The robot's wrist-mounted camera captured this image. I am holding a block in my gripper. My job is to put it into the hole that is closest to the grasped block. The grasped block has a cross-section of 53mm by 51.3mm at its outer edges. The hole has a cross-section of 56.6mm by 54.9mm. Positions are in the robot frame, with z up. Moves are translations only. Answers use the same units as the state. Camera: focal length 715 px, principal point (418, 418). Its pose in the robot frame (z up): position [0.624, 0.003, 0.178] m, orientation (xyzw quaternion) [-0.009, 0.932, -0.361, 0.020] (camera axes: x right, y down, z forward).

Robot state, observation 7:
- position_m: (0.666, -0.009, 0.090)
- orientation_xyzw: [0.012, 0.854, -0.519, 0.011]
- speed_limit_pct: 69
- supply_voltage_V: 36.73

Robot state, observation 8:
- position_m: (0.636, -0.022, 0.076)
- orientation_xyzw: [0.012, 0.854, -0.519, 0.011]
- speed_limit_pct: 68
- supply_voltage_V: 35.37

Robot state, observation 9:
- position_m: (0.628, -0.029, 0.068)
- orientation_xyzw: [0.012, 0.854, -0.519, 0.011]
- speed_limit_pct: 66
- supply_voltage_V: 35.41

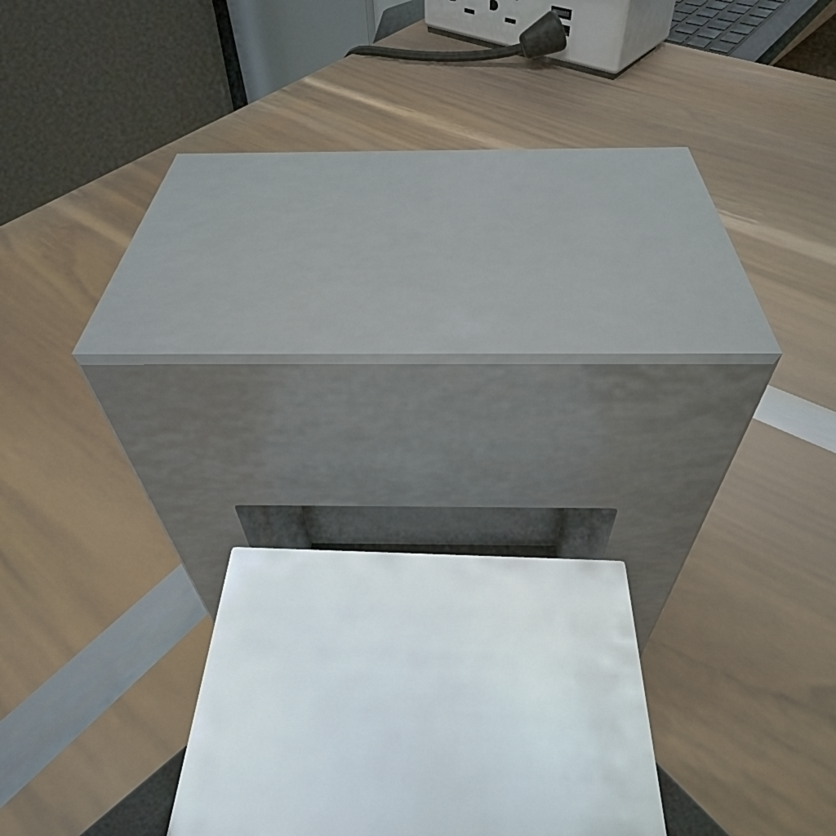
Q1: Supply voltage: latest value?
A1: 35.41 V

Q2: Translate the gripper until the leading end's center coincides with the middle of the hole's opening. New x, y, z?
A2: (0.628, -0.037, 0.063)

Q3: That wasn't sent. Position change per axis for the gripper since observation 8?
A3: (-0.008, -0.007, -0.008)
